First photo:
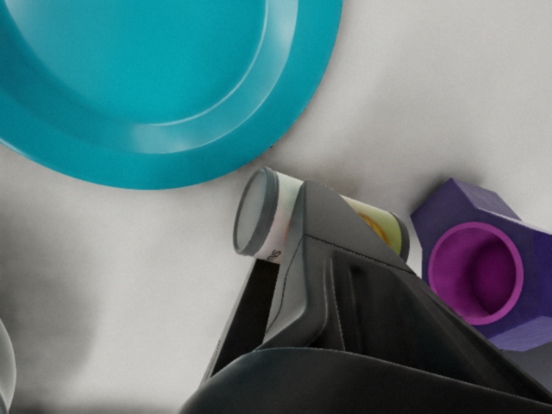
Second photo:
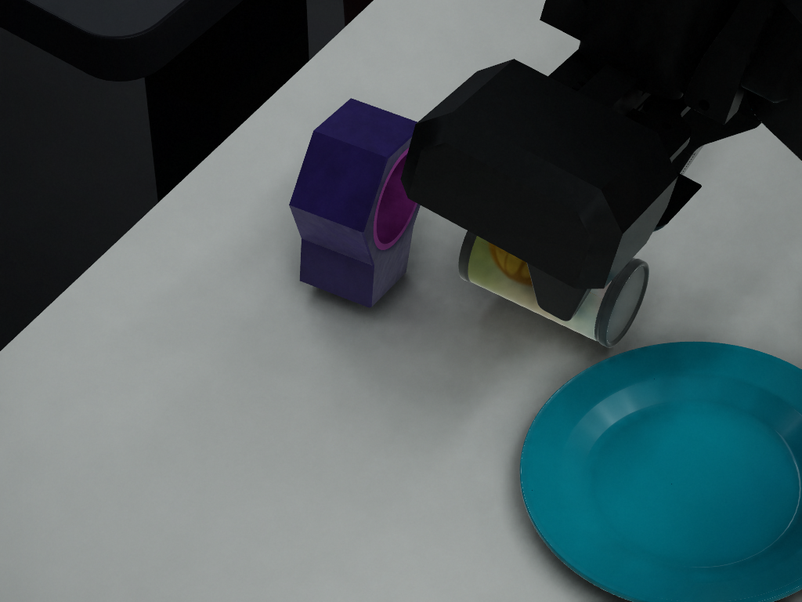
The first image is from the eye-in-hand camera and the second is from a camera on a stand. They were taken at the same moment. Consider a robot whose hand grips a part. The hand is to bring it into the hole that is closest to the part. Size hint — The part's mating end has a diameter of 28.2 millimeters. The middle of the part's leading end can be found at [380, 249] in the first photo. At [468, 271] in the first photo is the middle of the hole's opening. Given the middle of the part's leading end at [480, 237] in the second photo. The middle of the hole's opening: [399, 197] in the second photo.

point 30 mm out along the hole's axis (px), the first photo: [397, 256]
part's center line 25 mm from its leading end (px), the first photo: [320, 232]
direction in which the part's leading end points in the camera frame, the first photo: [0.90, 0.27, 0.34]
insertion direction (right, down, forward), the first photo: [0.92, 0.22, 0.33]
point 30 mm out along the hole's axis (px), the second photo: [488, 230]
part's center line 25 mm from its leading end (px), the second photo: [552, 268]
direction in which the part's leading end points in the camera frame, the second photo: [-0.85, -0.39, 0.35]
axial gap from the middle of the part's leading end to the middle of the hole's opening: 0.0229 m
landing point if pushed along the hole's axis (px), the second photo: [414, 212]
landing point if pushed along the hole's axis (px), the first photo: [428, 260]

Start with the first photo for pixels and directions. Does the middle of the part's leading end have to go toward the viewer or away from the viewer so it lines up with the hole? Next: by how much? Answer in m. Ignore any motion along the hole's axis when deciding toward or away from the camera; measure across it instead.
0.0170 m toward

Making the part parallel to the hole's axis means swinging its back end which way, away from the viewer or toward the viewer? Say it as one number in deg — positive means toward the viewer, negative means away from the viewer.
-1

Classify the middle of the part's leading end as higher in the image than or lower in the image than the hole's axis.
higher

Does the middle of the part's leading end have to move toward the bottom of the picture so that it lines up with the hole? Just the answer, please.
yes

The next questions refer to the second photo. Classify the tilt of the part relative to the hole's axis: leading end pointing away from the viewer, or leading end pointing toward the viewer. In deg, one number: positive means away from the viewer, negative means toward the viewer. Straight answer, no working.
1
